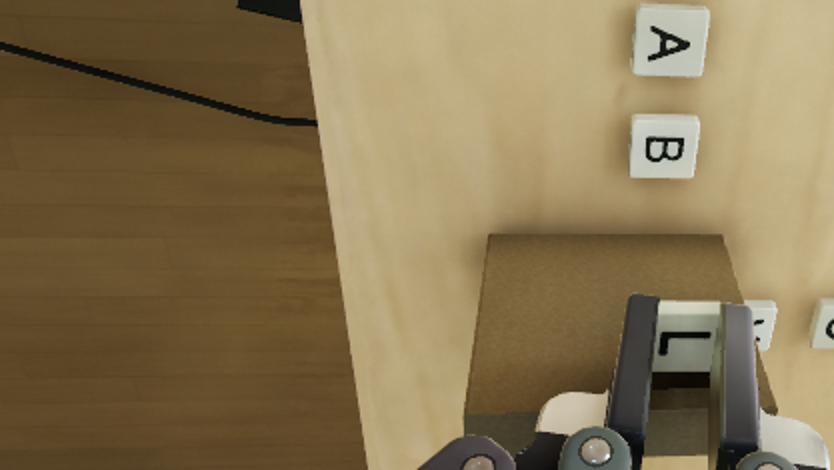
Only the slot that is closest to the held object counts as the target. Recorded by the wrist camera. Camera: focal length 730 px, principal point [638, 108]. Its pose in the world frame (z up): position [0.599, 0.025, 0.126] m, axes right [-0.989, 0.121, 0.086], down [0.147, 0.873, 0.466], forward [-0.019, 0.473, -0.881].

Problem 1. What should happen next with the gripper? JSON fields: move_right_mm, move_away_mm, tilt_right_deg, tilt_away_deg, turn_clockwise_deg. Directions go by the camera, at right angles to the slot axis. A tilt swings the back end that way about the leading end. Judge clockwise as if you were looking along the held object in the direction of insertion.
{"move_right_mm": -1.8, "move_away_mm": -0.1, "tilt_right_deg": 0, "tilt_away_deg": 2, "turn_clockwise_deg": -2}
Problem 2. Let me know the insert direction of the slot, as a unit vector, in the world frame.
[0.20, 0.98, 0.00]
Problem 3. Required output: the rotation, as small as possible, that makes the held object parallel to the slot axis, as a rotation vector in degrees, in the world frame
[1, 0, 0]
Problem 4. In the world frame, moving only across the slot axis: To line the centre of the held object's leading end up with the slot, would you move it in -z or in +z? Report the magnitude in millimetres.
0 mm
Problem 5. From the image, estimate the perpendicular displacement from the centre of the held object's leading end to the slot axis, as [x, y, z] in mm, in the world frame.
[1.7, -0.3, -0.4]
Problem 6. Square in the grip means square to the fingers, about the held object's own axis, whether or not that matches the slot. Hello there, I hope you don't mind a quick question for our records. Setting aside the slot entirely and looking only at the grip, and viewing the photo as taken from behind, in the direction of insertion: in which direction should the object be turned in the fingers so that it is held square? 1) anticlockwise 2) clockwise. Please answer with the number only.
2
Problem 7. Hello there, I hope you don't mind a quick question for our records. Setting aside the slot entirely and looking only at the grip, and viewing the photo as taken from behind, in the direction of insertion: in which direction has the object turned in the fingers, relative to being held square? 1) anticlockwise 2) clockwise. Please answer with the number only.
1
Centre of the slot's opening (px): [670, 373]
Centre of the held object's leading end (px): [679, 366]
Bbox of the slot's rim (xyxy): [618, 357, 724, 389]
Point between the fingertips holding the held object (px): [685, 331]
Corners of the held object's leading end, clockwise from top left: [639, 359], [717, 359], [719, 373], [640, 372]
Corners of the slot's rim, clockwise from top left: [618, 358], [716, 357], [724, 387], [621, 389]
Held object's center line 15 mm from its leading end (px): [686, 318]
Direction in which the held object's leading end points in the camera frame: [-0.07, 0.87, 0.48]
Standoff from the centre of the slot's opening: 3 mm
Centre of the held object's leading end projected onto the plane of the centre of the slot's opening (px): [678, 374]
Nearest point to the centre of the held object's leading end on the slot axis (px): [671, 364]
